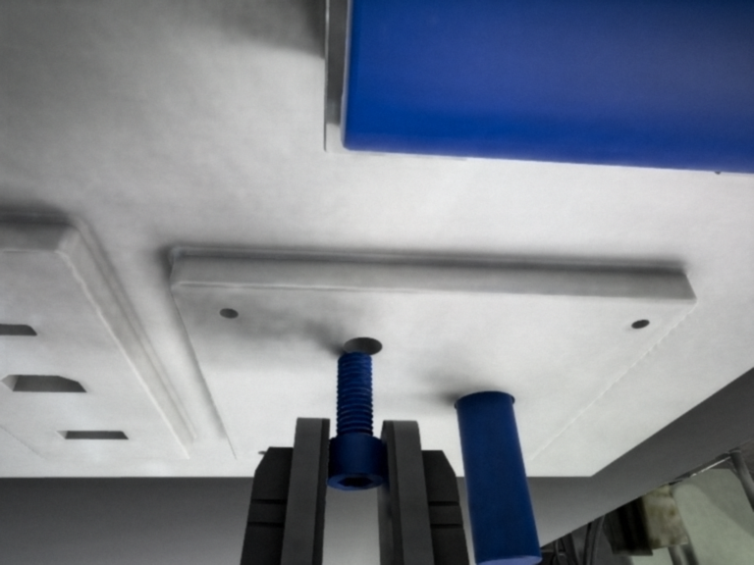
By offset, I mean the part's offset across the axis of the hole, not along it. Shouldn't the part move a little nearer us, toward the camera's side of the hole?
Yes
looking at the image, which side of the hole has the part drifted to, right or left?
left
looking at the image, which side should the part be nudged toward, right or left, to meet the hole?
right
